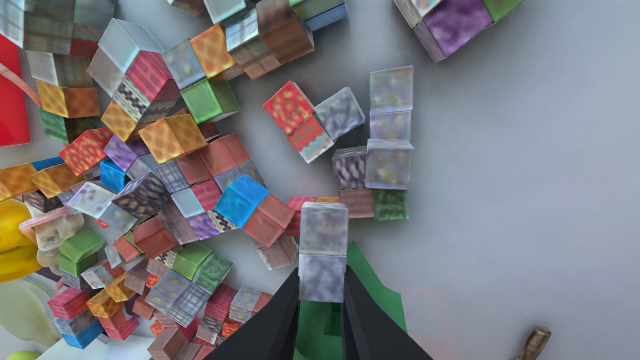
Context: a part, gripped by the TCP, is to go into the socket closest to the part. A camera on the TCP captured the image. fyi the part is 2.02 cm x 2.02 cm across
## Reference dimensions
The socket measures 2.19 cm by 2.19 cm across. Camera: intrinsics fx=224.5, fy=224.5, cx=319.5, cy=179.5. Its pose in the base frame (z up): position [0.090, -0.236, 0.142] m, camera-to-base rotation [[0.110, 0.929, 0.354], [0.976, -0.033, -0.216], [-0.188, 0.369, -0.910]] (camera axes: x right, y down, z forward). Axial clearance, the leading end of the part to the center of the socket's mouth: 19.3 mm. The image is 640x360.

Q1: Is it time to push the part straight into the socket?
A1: Not yet. Tilt the part's back end 9° to the left and 20° toward the viewer, pivoting on its leading end. Twist it 10° clockwise, as seen from its back end. Move the part 11.8 mm to the right and 1.0 mm away from the viewer. Then push it straight in.

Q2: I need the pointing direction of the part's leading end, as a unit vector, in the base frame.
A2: [0.93, -0.08, 0.36]

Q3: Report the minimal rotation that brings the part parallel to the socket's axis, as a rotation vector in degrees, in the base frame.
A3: [0, 21, 5]

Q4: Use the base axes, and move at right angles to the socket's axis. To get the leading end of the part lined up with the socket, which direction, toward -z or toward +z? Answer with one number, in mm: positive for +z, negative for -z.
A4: -3.7

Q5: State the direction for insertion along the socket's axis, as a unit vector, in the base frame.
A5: [1.00, 0.00, 0.00]

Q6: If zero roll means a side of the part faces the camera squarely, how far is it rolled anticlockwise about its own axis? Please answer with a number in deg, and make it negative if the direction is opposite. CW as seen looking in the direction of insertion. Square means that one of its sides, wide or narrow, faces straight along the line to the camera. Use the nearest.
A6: 1
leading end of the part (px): (320, 290)
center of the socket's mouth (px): (348, 315)
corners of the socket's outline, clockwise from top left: (329, 295), (370, 298), (371, 339), (323, 334)
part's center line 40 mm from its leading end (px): (324, 205)
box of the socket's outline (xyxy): [323, 295, 371, 339]
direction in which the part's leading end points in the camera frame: [-0.04, 1.00, 0.02]
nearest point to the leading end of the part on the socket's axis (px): (345, 285)
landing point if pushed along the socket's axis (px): (325, 319)
